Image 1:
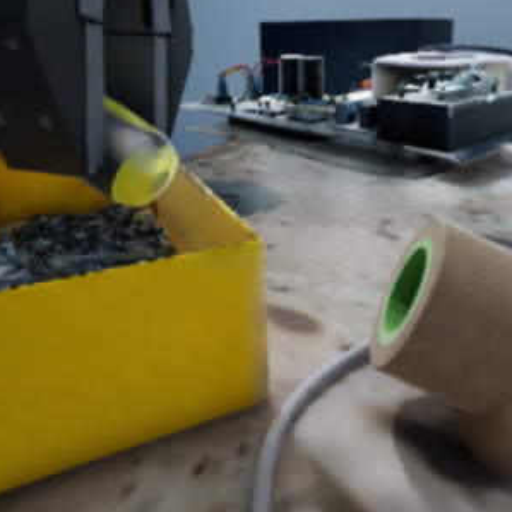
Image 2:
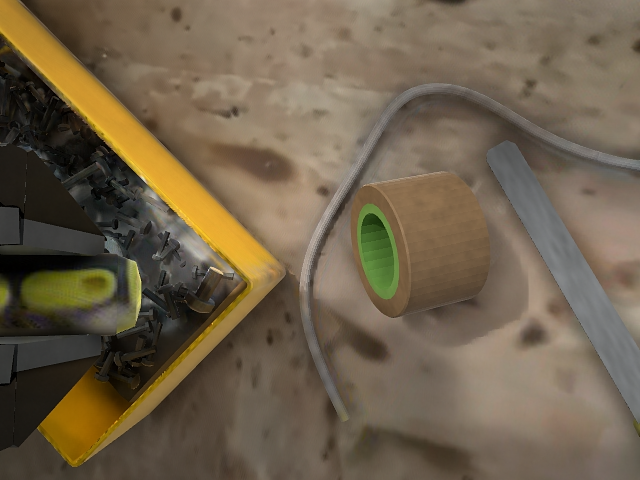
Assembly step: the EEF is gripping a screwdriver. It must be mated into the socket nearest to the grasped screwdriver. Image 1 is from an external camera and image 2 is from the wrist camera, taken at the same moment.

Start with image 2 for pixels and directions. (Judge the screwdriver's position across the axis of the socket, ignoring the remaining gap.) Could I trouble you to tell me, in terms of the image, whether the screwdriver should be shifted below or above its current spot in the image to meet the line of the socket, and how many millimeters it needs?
Below, 2 mm
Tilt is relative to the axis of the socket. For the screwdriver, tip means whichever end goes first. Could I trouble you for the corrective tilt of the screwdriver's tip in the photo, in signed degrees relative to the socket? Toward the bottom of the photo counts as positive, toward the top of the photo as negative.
-11°
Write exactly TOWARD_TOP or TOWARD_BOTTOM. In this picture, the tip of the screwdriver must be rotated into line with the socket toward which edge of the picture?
TOWARD_TOP
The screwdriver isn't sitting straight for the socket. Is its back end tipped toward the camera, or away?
Toward
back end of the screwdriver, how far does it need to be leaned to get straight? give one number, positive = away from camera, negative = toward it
+4°
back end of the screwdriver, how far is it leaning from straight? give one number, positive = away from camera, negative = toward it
-4°
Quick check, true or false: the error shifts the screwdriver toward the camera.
False
